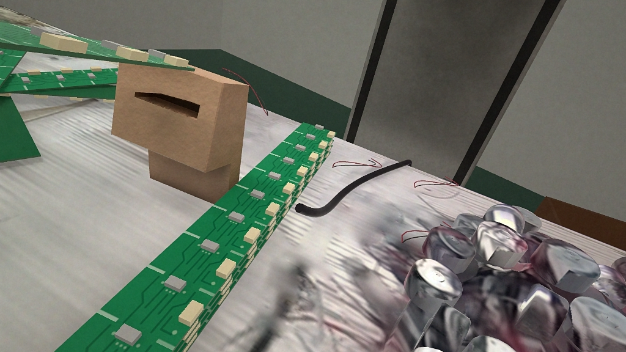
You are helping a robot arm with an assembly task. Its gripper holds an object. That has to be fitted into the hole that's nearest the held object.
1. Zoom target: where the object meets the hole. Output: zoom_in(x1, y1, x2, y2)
zoom_in(0, 0, 320, 320)
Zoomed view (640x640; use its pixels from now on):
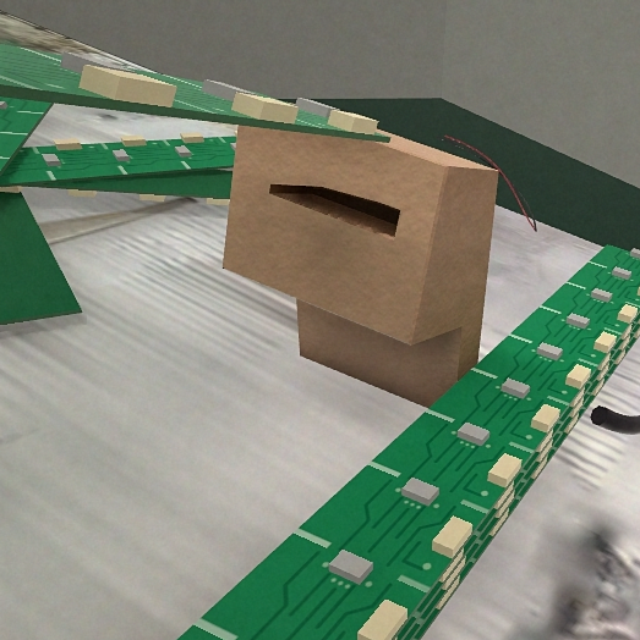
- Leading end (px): [323, 112]
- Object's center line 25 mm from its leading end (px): [228, 95]
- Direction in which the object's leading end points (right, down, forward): [0.18, -0.24, 0.95]
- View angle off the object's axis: 35°
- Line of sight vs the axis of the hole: 39°
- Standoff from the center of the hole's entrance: 8.6 mm
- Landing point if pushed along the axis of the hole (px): [351, 117]
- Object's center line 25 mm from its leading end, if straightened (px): [217, 93]

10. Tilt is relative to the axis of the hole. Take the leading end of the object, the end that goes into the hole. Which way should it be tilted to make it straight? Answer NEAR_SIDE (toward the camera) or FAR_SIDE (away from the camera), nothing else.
NEAR_SIDE

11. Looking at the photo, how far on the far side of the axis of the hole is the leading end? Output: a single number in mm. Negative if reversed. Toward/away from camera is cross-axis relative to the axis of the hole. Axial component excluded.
-5.5

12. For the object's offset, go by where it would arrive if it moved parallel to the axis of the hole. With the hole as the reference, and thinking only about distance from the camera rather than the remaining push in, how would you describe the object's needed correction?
Further from the camera
